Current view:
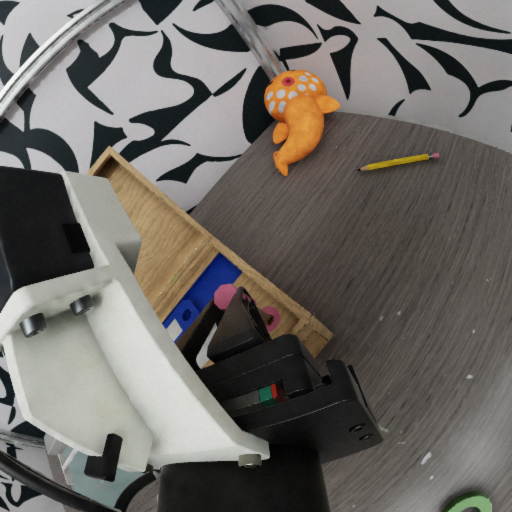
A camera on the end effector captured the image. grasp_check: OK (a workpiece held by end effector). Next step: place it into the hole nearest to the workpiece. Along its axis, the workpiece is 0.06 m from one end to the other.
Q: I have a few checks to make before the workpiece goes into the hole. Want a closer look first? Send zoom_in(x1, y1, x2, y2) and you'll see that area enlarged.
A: zoom_in(210, 270, 310, 370)
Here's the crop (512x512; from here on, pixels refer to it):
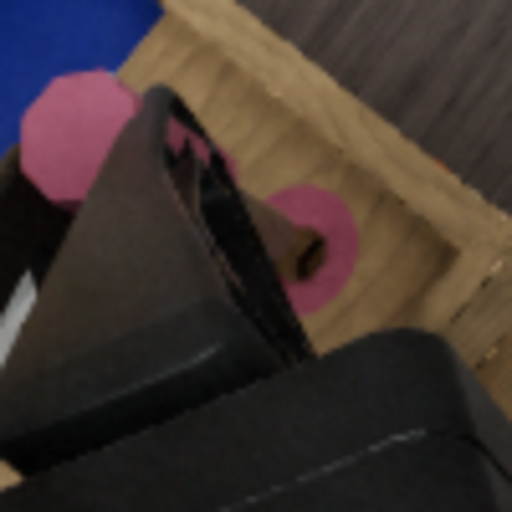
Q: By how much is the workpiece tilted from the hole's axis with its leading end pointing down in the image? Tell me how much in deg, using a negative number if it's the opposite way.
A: -1
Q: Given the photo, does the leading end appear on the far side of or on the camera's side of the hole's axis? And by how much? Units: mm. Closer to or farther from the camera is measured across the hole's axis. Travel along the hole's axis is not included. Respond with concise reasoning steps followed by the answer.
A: Leading end at (278, 239), hole at (295, 250)
Gap along the axis ≈ 10.8 mm
Pushed straight in, it lands at (309, 256)
Its miss has a component of 15.3 px towards the camera
Scale that way ≈ 5.43 px/mm
Offset = 15.3 / 5.43 = 2.8 mm
Final answer: 2.8 mm to the camera's side
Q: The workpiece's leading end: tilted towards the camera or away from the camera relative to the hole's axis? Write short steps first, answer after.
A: If it were straight, the workpiece would be seen about 31° from end-on
It's seen about 25° from end-on
Its tail end leans 31 - 25 = 6° towards the camera, so its leading end points away from the camera
Final answer: away
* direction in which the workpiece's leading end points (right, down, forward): [0.40, 0.40, 0.82]
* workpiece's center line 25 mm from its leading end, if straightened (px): (196, 191)
